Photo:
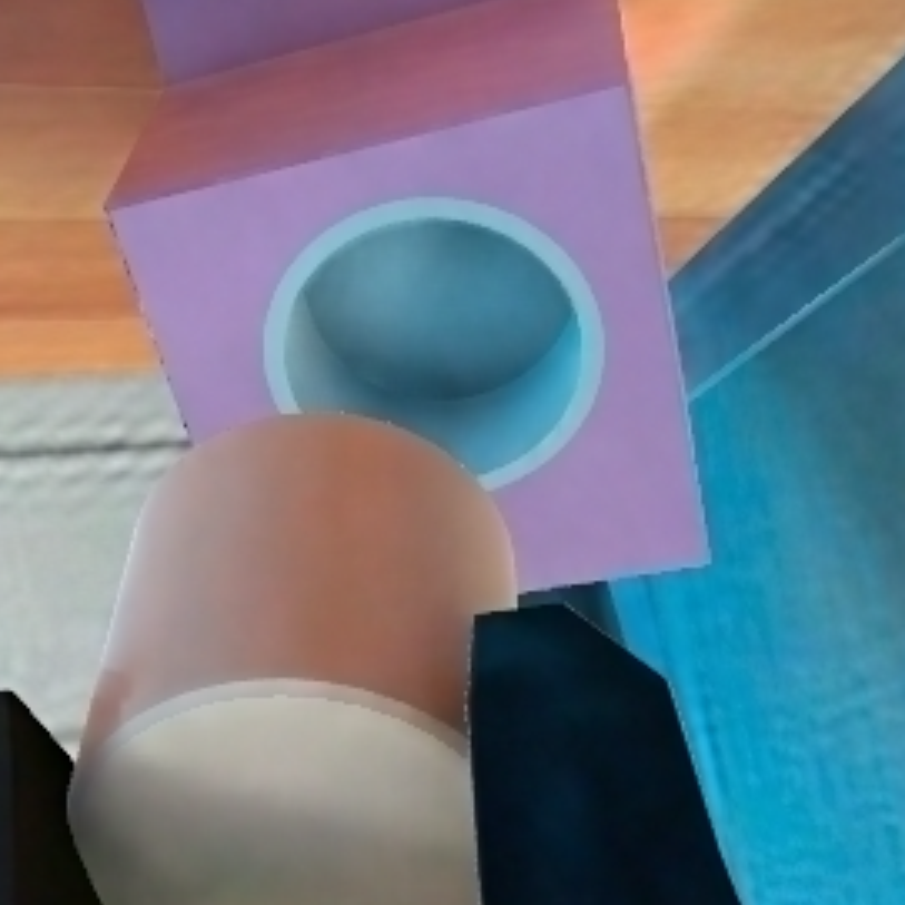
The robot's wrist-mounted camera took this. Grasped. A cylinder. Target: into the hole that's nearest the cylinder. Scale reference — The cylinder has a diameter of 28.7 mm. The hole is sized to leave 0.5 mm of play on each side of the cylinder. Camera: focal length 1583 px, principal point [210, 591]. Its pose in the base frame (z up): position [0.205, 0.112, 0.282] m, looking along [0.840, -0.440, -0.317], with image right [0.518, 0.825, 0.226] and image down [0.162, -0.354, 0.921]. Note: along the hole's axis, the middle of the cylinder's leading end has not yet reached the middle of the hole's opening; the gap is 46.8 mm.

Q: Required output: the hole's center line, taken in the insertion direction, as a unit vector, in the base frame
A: [0.65, 0.00, -0.76]

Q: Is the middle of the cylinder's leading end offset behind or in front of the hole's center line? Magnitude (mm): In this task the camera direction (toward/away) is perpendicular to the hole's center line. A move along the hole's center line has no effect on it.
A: in front, 6.1 mm

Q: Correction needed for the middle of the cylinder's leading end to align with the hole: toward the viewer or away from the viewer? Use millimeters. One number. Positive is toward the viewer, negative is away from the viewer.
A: -6.1

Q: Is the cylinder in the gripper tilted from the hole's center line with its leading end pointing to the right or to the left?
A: left

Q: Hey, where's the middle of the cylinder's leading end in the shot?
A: [320, 576]

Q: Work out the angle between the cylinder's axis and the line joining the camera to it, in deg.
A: 37°

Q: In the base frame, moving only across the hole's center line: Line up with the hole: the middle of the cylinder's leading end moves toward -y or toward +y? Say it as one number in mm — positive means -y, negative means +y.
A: -1.8

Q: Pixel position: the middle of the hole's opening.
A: [430, 357]

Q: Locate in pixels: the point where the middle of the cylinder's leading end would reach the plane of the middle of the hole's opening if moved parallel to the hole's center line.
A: [371, 294]

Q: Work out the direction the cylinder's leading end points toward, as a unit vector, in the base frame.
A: [0.62, -0.04, -0.79]

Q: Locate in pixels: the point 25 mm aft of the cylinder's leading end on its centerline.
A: [298, 816]
